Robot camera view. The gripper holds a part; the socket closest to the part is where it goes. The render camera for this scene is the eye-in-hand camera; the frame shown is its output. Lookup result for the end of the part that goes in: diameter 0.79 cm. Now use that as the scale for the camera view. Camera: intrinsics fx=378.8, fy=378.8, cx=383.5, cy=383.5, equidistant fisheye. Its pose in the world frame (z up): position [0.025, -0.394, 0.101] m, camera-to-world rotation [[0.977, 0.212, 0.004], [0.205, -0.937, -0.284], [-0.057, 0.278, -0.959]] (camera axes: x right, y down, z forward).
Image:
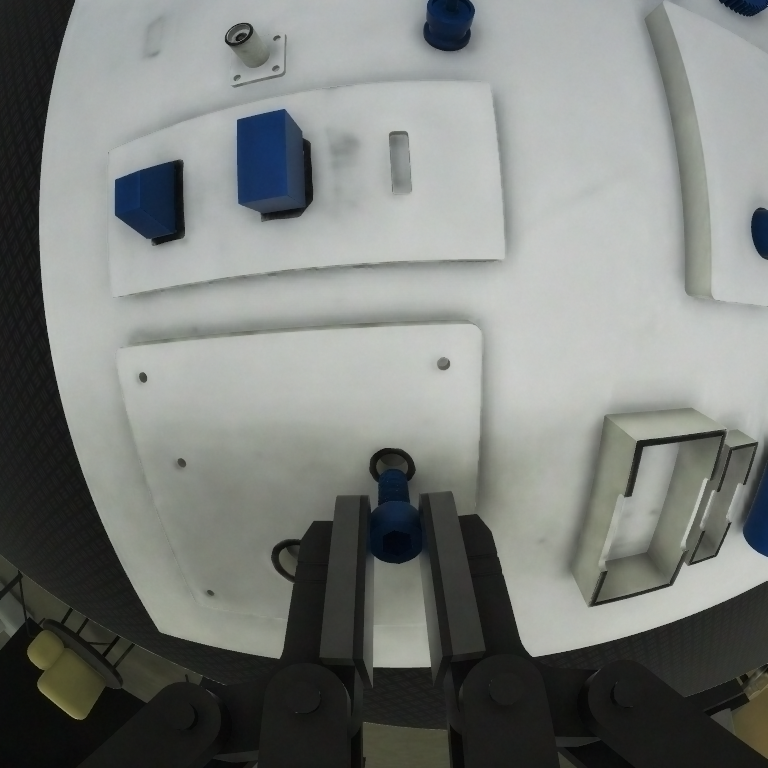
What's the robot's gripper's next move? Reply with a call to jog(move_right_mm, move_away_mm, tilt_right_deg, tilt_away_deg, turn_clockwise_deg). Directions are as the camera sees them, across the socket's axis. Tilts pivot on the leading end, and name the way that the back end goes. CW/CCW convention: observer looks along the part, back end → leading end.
jog(-0.4, -2.7, -4, 1, 0)
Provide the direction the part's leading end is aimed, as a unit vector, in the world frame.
[-0.06, -0.03, -1.00]
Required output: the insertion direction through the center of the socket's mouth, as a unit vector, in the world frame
[0.00, 0.00, -1.00]
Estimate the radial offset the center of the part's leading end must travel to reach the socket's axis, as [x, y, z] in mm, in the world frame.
[-0.8, 2.6, 0.0]
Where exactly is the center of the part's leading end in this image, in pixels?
[392, 480]
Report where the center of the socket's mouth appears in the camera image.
[392, 467]
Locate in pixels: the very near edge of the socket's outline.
[393, 453]
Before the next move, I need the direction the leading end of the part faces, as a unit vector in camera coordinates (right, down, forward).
[-0.01, -0.26, 0.97]
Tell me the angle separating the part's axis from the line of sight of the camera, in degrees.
30°
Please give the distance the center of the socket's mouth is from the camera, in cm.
10.6 cm
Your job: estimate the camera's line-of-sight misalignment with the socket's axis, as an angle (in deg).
29°
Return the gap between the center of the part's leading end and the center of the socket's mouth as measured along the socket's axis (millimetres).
2.2 mm
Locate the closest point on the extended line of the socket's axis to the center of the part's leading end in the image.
[391, 471]
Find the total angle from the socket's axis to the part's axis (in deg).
4°
